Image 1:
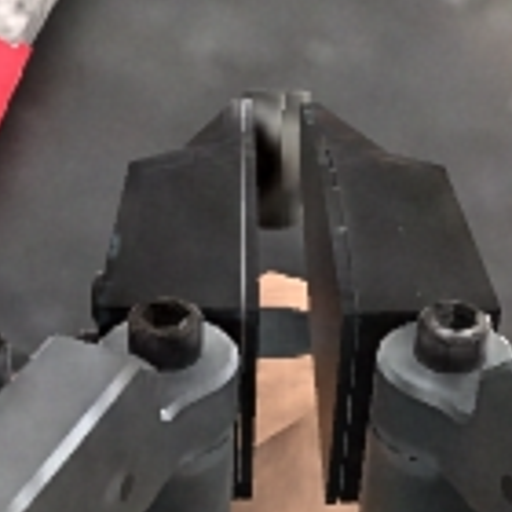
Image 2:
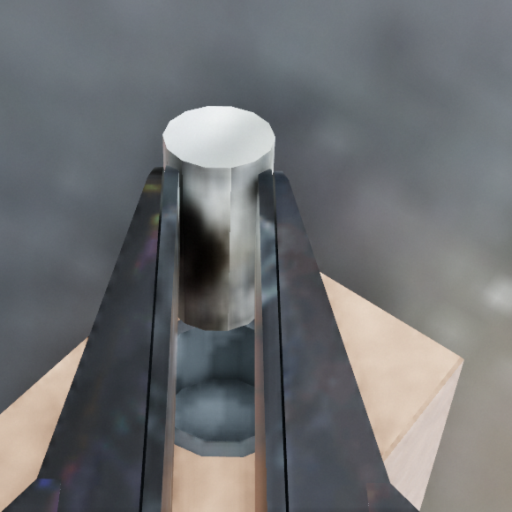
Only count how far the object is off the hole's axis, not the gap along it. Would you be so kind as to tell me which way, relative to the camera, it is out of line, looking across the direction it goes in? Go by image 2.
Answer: Toward the camera

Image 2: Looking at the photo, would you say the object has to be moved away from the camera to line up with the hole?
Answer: Yes

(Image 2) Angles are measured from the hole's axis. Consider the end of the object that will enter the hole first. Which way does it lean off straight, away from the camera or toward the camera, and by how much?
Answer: Toward the camera, 9°

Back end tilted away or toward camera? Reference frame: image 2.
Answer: away

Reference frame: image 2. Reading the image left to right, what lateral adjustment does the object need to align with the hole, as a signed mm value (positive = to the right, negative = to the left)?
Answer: +0.7 mm

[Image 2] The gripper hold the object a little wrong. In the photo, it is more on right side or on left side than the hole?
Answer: Left side
